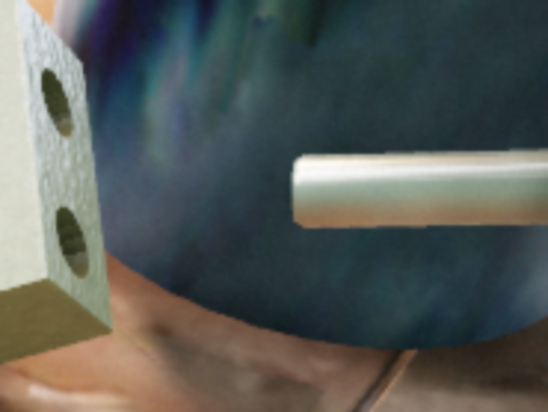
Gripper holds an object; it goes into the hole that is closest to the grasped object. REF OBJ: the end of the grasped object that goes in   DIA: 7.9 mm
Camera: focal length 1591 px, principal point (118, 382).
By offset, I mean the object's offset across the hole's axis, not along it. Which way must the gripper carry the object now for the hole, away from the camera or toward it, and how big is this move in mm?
Away from the camera, 3.8 mm.

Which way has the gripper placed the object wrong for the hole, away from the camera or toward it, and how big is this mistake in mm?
Toward the camera, 3.8 mm.

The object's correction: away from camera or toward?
Away from the camera.

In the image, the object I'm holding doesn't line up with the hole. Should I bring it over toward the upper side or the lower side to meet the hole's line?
upper

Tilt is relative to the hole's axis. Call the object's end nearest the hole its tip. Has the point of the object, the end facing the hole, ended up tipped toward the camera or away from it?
Toward the camera

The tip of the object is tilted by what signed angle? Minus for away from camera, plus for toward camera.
+5.1°

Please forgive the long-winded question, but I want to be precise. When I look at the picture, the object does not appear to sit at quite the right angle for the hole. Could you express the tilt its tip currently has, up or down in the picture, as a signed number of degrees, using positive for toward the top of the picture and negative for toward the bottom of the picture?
+15.6°
